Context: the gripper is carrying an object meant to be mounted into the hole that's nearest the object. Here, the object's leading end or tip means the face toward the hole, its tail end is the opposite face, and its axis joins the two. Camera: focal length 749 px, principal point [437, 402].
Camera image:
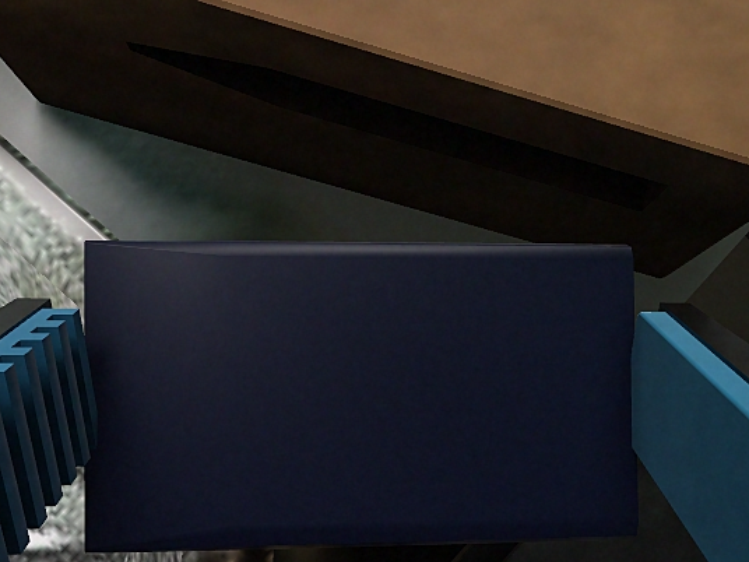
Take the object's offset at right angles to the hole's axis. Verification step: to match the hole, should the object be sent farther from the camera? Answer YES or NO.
YES
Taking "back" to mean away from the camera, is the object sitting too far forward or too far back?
too far forward
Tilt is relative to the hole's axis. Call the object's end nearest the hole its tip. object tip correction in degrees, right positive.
16
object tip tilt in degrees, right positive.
-16
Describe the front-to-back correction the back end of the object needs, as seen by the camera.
Leaning toward the camera
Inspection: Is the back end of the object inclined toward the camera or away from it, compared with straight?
The back end is inclined 3° away from the camera.
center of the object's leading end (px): [364, 243]
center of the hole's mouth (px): [397, 124]
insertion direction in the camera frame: [0.25, -0.96, 0.12]
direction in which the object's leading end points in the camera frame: [-0.01, -1.00, 0.02]
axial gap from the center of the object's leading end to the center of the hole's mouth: 15.9 mm
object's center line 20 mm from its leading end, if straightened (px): [319, 404]
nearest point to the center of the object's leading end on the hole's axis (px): [364, 245]
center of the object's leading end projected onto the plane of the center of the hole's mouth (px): [397, 121]
